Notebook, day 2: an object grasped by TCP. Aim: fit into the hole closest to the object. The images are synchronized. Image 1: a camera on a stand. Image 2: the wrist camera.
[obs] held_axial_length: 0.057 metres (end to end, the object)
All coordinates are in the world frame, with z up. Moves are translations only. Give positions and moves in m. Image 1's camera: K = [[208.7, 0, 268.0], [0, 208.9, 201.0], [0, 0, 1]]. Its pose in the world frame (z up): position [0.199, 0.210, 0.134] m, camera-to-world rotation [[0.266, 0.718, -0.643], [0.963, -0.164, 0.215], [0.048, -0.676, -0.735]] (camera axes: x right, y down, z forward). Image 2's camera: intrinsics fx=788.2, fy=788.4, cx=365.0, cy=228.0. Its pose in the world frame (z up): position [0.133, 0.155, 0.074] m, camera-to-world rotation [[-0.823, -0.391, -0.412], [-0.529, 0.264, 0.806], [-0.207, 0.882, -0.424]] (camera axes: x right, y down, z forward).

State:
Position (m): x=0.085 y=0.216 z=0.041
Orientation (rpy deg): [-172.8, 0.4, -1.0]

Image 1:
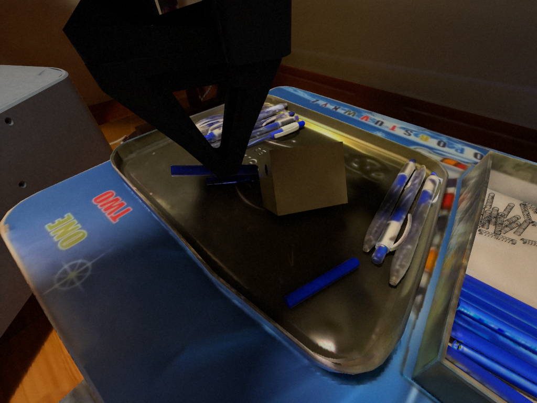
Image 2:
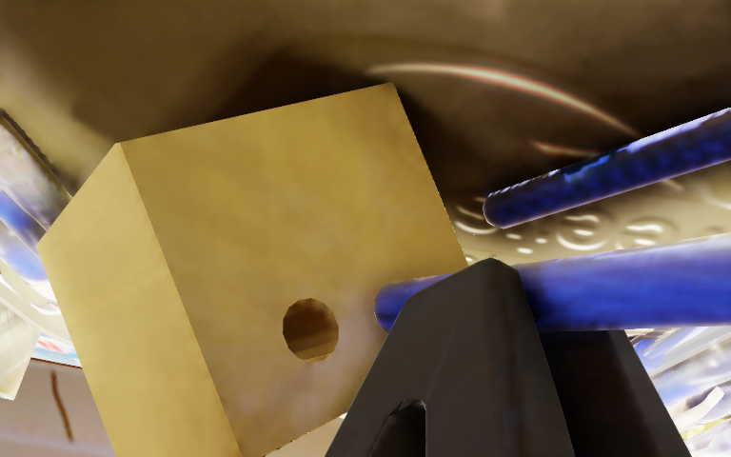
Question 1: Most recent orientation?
[-172.8, 0.4, -1.0]

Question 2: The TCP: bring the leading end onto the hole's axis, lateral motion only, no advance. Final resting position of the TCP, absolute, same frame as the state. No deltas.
x=0.093 y=0.216 z=0.046

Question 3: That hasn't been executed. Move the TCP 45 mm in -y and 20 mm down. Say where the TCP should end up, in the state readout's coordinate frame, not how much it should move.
x=0.085 y=0.171 z=0.021
